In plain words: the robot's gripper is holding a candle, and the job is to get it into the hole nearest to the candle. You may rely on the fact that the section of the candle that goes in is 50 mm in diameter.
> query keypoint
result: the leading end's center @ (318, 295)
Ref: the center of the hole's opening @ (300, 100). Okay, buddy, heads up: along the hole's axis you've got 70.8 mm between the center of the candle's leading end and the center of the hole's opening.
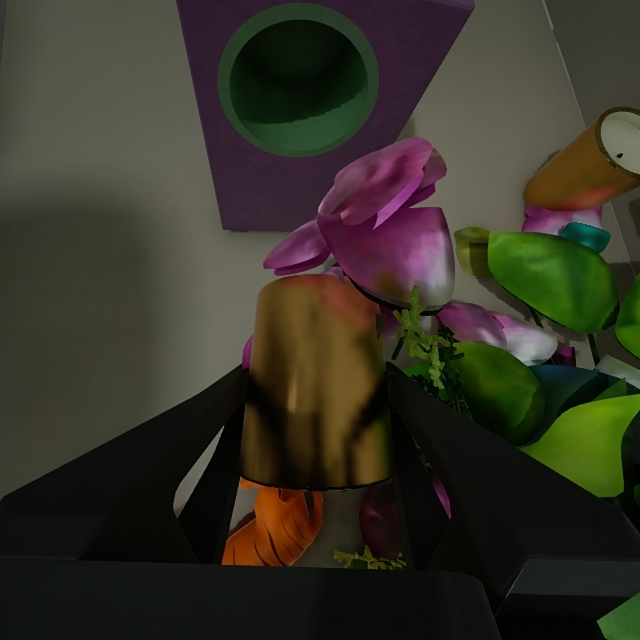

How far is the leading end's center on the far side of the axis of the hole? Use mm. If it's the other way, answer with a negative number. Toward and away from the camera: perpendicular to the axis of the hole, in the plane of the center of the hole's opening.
+19.4
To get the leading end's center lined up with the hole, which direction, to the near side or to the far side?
Near side
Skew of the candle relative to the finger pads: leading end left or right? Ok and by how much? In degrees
1 deg left
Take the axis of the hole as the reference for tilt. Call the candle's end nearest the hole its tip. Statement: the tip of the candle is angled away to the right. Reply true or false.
true
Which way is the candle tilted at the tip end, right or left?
Right
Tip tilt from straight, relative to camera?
4° away from the camera.
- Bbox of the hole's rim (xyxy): [229, 20, 367, 151]
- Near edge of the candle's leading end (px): (316, 271)
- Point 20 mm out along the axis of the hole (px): (304, 146)
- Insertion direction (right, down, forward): [-0.09, -0.98, 0.18]
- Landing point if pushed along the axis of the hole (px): (303, 140)
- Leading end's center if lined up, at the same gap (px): (317, 279)
